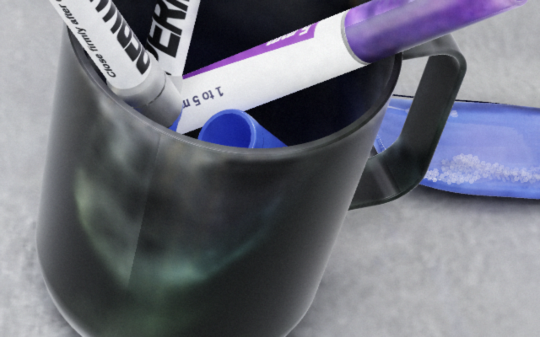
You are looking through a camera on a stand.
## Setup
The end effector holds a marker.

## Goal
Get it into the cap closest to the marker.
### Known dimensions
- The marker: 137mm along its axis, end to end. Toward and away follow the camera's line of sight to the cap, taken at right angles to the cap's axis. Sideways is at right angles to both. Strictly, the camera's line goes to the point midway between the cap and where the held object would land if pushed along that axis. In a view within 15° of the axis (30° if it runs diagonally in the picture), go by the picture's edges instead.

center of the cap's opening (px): [226, 139]
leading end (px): [168, 124]
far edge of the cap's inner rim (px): [207, 126]
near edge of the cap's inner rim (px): [245, 153]
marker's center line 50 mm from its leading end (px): [90, 13]
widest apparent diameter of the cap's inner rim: 57 px
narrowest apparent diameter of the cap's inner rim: 46 px
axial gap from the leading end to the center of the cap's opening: 23.5 mm
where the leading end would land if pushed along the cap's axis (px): [213, 155]
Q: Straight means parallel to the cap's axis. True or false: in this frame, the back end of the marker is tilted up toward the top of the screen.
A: True
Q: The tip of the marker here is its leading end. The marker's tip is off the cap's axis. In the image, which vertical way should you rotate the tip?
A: Up
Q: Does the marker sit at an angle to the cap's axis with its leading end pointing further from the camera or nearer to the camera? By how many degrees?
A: 0°
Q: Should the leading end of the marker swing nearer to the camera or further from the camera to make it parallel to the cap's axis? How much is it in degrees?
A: 0°
